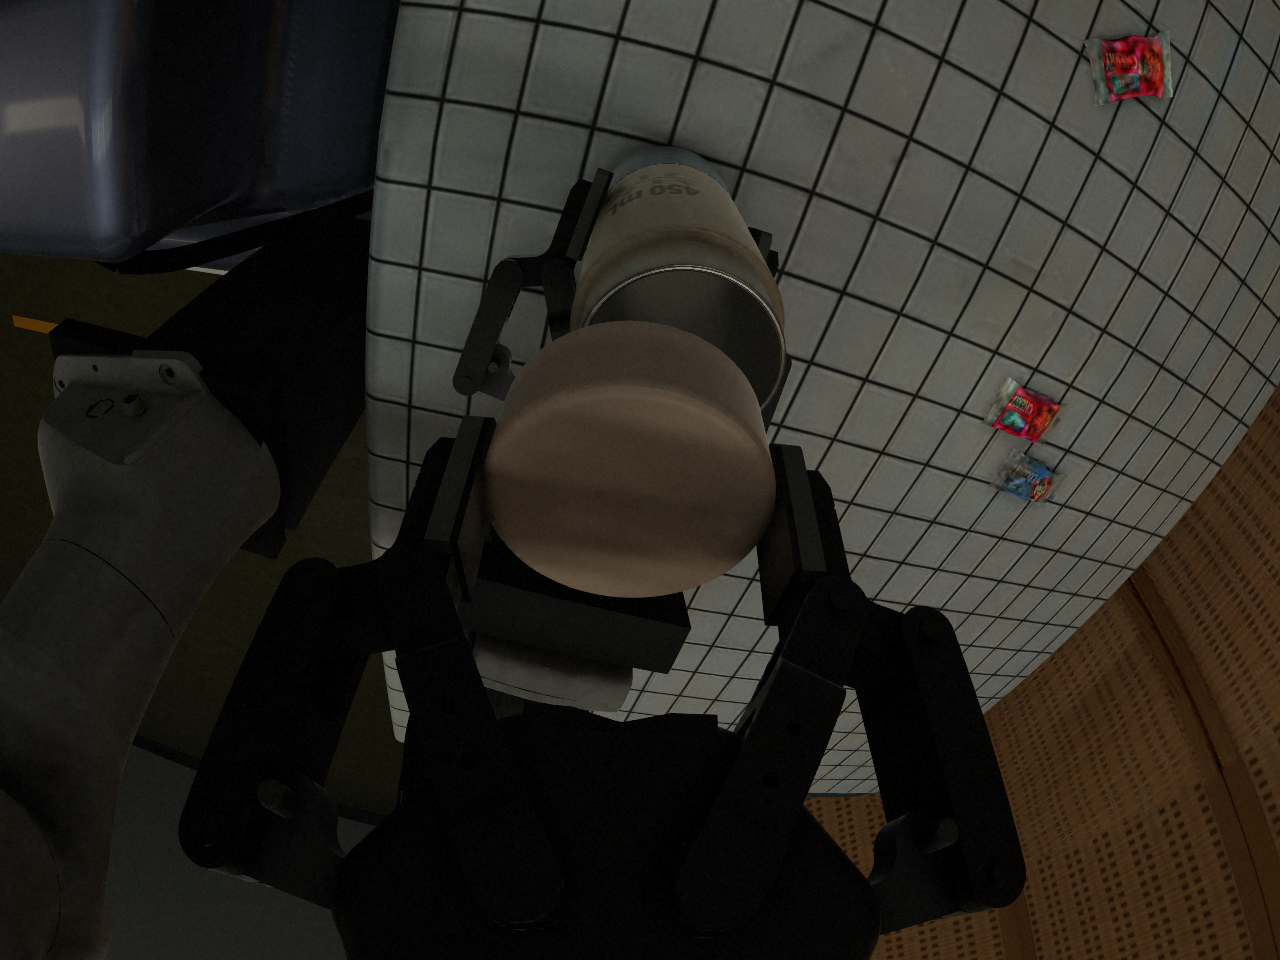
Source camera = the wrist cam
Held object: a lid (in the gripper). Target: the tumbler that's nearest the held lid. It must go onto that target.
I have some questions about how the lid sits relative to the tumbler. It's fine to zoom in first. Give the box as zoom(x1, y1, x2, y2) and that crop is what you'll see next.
zoom(350, 110, 820, 580)
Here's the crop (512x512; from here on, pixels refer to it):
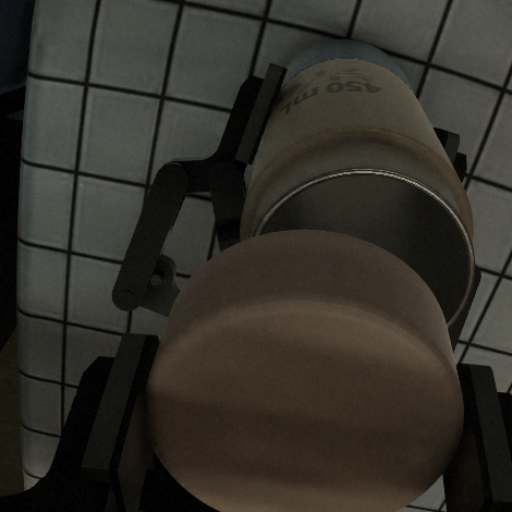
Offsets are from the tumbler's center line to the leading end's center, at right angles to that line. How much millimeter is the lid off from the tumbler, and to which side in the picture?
13.3 mm to the left
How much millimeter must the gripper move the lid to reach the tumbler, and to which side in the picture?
13.3 mm to the right
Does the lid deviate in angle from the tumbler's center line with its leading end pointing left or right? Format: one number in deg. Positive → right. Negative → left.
1
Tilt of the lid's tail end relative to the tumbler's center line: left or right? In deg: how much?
left, 1°
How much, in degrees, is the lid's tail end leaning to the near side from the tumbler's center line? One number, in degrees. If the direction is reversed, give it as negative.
-1
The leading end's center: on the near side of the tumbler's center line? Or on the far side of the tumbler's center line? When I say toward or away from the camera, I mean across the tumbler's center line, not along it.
far side
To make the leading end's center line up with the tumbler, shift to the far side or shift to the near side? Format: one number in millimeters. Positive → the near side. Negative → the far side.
7.7
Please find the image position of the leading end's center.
[306, 356]
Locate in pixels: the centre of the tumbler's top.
[361, 276]
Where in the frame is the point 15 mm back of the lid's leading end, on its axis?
[304, 400]
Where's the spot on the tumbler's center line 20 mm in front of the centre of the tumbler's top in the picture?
[365, 321]
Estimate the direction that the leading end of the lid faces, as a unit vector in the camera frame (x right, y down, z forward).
[0.02, -0.66, 0.75]
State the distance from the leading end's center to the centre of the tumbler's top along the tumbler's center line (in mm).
21.6 mm
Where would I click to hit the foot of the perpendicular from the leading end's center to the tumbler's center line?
[366, 325]
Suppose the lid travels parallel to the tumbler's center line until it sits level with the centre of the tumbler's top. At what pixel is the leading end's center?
[308, 305]
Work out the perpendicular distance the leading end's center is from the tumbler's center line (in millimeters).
15.3 mm
